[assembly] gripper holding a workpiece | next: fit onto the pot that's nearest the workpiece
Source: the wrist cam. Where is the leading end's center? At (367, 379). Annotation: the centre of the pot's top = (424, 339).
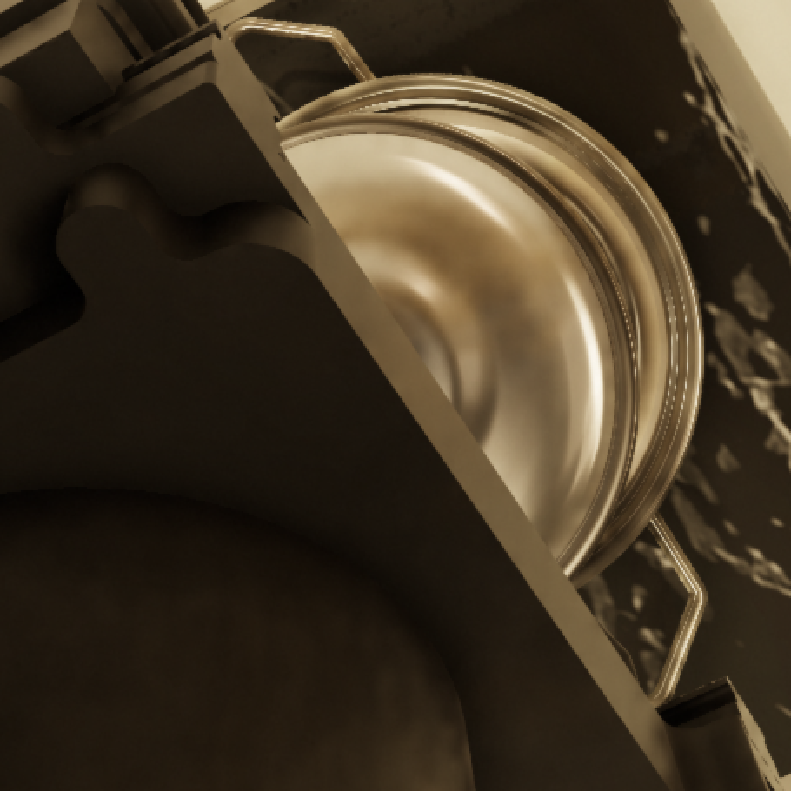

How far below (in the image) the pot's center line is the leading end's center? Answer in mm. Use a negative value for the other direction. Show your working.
Leading end at (367, 379), pot at (424, 339)
Gap along the axis ≈ 17.7 mm
Pushed straight on, it lands at (381, 376)
Its miss has a component of 37.3 px toward the bottom of the picture
Scale that way ≈ 5.61 px/mm
Offset = 37.3 / 5.61 = 6.6 mm
=> 6.6

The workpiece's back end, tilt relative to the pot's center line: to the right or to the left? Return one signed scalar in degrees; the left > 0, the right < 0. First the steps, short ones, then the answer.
Leading end at (367, 379)
10 mm back along its center line: (351, 382)
If it were straight, that would be at (358, 380)
The difference has a component of 6.6 px to the left
At about 6.09 px/mm, that's 6.6 / 6.09 = 1.1 mm
Its back end leans asin(1.1 / 10) = 6° that way, so its leading end points to the right
=> 6

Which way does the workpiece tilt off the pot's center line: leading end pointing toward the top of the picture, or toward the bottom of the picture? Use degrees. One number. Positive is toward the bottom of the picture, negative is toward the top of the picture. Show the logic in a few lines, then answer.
Leading end at (367, 379)
10 mm back along its center line: (351, 382)
If it were straight, that would be at (358, 380)
The difference has a component of 2.0 px toward the bottom of the picture
At about 6.34 px/mm, that's 2.0 / 6.34 = 0.3 mm
Its back end leans asin(0.3 / 10) = 2° that way, so its leading end points toward the top of the picture
=> -2
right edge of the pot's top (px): (706, 339)
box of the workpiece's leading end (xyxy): [120, 115, 638, 665]
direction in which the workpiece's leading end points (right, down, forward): [0.25, 0.17, 0.95]
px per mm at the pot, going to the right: 5.4
